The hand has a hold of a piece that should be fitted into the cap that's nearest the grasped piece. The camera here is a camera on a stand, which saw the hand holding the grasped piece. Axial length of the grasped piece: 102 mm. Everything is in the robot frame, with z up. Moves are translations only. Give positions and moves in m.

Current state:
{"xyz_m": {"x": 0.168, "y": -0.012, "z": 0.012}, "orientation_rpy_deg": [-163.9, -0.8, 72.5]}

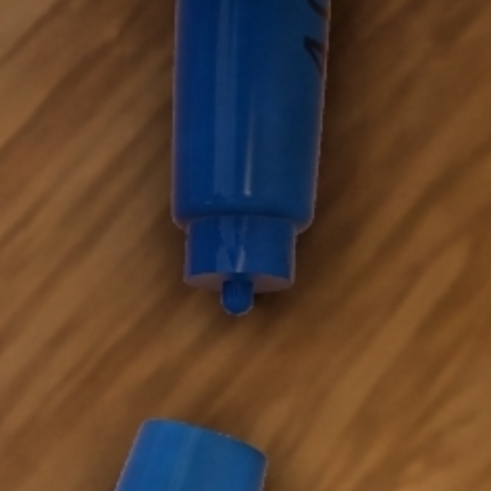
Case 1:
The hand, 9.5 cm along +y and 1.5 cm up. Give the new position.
{"x": 0.168, "y": 0.083, "z": 0.027}
